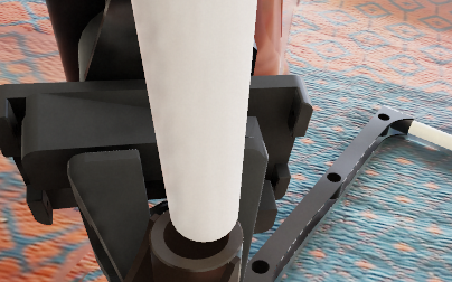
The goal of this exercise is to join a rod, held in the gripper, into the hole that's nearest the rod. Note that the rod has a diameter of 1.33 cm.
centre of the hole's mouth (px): (196, 234)
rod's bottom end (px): (204, 211)
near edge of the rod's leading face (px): (204, 242)
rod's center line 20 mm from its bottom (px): (202, 155)
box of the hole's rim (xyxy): [163, 210, 229, 259]
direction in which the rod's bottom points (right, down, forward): [-0.14, 0.44, 0.89]
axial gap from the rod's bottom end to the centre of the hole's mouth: 7.4 mm
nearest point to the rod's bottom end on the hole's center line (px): (196, 209)
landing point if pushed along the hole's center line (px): (204, 235)
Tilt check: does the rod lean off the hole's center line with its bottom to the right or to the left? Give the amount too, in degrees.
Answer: 2° right
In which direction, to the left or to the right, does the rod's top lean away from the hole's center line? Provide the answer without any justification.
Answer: left
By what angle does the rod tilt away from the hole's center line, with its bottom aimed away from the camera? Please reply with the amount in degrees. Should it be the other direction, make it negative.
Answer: 17
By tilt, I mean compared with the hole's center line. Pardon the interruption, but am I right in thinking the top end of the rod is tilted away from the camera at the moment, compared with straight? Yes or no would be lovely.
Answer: No
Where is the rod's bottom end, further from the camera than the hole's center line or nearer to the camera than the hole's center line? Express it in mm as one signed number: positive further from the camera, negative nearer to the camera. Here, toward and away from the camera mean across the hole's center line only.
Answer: -0.4
